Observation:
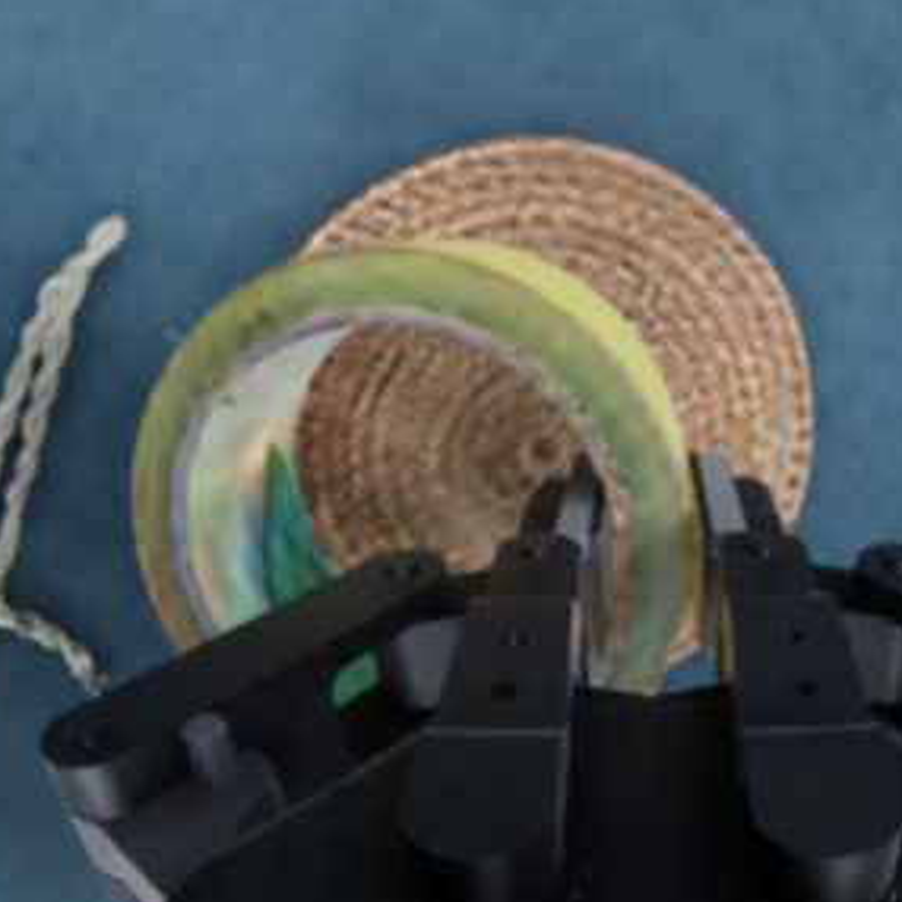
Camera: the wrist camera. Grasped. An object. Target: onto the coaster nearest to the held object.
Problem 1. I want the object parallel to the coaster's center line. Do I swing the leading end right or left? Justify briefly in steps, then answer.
Leading end at (452,472)
30 mm back along its center line: (417,518)
If it were straight, that would be at (453,519)
The difference has a component of 35.5 px left
At about 5.35 px/mm, that's 35.5 / 5.35 = 6.6 mm
Its back end leans asin(6.6 / 30) = 13° that way, so its leading end points right
So: left

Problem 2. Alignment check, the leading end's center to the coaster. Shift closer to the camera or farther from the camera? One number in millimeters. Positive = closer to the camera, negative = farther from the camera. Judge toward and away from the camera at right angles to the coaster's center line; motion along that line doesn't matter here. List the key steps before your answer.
Leading end at (452,472), coaster at (530,447)
Gap along the axis ≈ 29.6 mm
Pushed straight on, it lands at (452,438)
Its miss has a component of 22.5 px closer to the camera
Scale that way ≈ 3.82 px/mm
Offset = 22.5 / 3.82 = 5.9 mm
So: -5.9

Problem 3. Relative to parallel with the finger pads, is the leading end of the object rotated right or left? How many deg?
0°

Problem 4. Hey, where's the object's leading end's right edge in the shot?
(683,443)

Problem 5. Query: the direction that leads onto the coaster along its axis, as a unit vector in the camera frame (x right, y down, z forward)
[-0.19, -0.17, 0.97]
